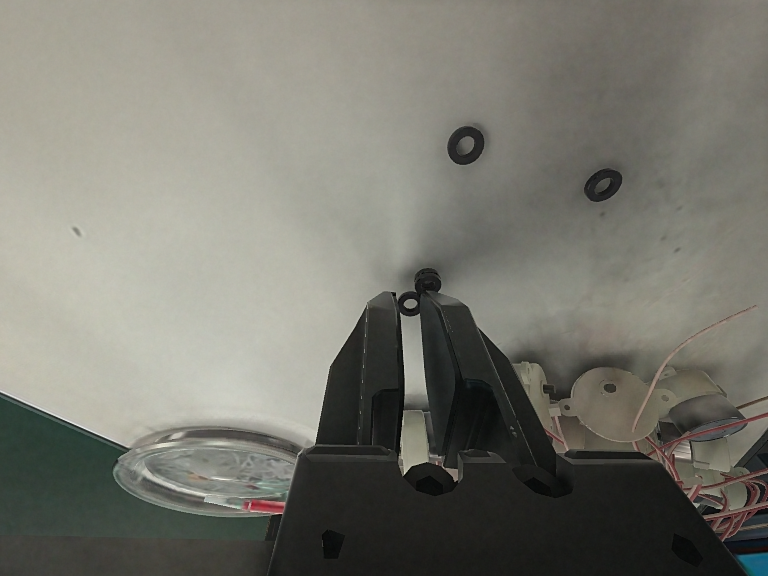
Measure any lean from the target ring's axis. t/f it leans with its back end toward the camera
true
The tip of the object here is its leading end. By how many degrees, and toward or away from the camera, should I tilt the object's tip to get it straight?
14 degrees, toward the camera.
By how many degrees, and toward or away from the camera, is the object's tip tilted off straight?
14 degrees, away from the camera.
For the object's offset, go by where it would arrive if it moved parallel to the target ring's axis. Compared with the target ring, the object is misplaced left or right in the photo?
Left
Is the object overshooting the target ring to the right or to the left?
left
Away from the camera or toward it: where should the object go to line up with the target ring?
Toward it
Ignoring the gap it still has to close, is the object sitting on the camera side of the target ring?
No
